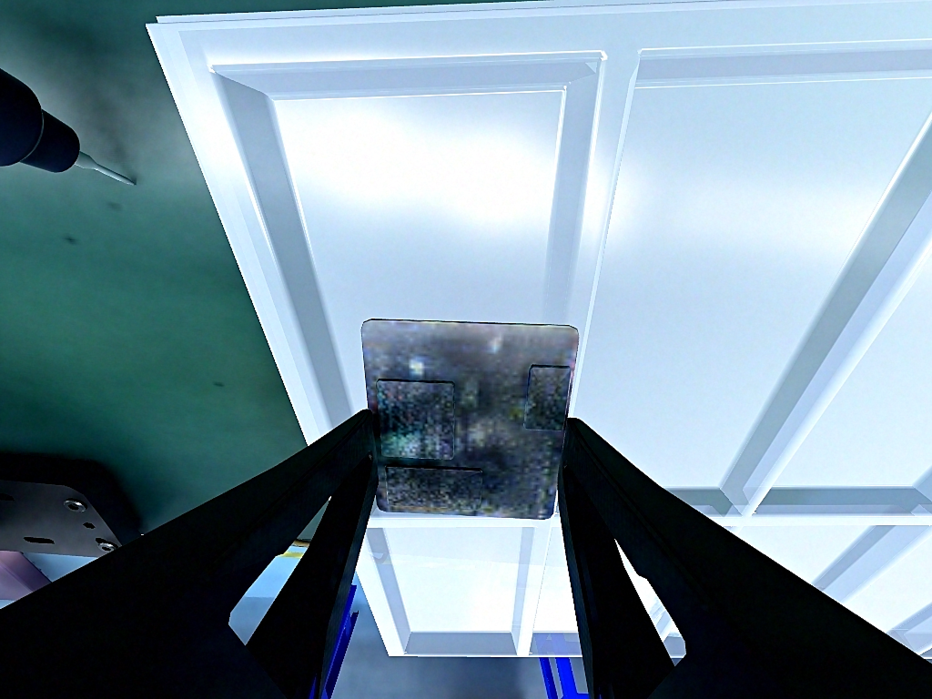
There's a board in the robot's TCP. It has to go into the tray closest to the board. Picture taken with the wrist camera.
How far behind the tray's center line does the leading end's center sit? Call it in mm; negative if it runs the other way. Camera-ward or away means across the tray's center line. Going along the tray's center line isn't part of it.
0.6
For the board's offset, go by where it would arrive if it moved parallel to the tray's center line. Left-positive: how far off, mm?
-11.7 mm
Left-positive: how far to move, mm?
11.7 mm
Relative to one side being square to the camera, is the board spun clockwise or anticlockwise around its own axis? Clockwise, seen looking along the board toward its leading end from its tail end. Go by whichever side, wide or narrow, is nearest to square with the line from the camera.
anticlockwise
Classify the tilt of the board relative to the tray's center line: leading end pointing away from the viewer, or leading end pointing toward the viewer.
away
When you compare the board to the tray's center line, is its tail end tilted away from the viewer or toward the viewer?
toward
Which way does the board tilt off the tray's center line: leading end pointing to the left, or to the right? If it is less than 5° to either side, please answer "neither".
neither
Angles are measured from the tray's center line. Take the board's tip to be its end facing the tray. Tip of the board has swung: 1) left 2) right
2
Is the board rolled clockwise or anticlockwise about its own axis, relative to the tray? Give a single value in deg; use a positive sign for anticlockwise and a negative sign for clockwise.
-3
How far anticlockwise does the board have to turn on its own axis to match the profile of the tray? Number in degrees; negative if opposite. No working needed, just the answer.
3
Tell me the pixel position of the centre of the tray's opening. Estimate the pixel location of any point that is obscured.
(434, 376)
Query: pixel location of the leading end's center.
(466, 428)
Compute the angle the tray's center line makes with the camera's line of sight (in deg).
36
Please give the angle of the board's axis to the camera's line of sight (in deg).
33
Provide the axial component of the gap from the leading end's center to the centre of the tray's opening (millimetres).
24.0
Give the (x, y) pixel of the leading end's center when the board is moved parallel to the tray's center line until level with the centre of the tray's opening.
(467, 380)
